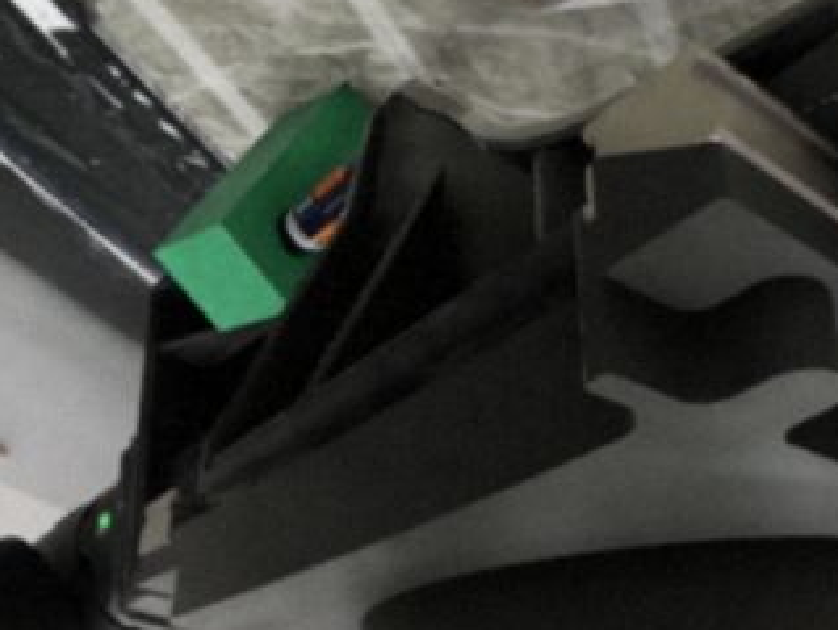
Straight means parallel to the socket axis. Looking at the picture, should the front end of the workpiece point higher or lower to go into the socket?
higher
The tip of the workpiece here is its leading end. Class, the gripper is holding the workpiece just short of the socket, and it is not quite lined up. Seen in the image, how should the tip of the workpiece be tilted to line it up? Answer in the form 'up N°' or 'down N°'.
up 12°
